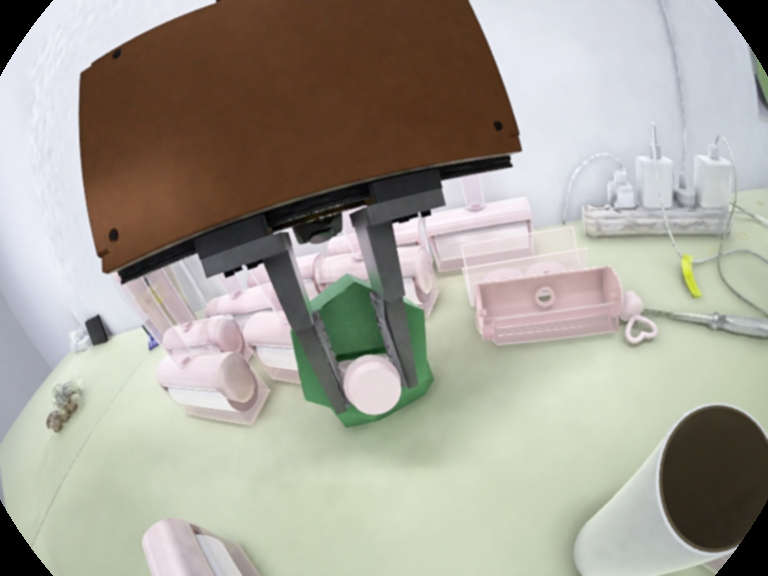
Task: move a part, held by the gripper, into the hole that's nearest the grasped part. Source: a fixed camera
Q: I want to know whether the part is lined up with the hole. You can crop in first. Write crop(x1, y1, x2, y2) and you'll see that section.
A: crop(290, 320, 440, 470)
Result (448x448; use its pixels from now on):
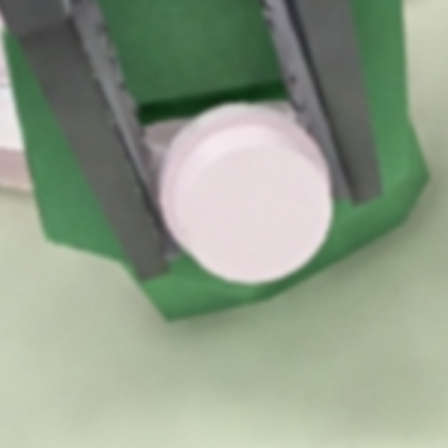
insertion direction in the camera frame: [-0.23, -0.18, 0.96]

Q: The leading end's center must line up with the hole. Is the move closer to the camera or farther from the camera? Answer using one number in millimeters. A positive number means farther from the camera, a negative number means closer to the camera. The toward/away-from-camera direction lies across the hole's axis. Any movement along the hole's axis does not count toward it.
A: -0.4
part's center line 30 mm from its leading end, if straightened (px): (249, 210)
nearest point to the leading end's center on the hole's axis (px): (221, 114)
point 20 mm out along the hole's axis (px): (244, 167)

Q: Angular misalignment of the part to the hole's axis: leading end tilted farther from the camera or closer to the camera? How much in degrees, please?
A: farther, 6°

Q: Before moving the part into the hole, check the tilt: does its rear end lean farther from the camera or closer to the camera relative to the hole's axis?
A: closer

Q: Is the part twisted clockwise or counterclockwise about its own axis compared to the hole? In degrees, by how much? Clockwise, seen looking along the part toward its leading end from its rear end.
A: counterclockwise, 1°

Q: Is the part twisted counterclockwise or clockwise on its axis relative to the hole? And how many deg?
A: counterclockwise, 1°

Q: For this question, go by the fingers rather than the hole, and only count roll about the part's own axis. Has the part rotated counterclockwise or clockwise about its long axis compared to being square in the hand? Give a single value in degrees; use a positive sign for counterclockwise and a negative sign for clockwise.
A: -9
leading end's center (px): (211, 120)
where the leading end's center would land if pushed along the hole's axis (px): (211, 119)
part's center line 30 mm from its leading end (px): (244, 188)
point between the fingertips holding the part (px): (249, 207)
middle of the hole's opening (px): (220, 112)
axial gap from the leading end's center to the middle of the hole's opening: 0.6 mm
